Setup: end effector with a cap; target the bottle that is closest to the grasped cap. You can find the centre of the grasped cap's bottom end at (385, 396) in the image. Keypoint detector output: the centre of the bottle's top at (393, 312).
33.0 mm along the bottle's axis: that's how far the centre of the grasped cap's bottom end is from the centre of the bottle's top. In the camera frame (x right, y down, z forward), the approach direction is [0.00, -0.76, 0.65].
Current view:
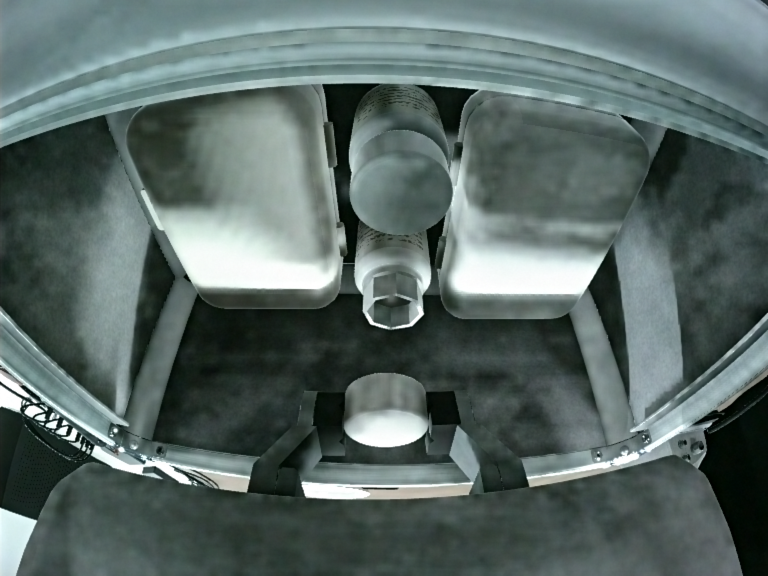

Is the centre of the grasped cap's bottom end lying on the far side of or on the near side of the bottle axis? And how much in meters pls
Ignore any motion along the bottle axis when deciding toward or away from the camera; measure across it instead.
0.0071 m to the far side
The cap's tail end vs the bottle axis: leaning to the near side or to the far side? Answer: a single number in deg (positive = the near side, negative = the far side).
+9.5
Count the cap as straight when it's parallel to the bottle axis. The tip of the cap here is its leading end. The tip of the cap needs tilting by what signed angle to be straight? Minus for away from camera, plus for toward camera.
+9.5°
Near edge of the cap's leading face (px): (384, 372)
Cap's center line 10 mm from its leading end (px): (385, 419)
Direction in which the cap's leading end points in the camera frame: [-0.01, -0.65, 0.76]
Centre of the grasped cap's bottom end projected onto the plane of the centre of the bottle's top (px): (385, 322)
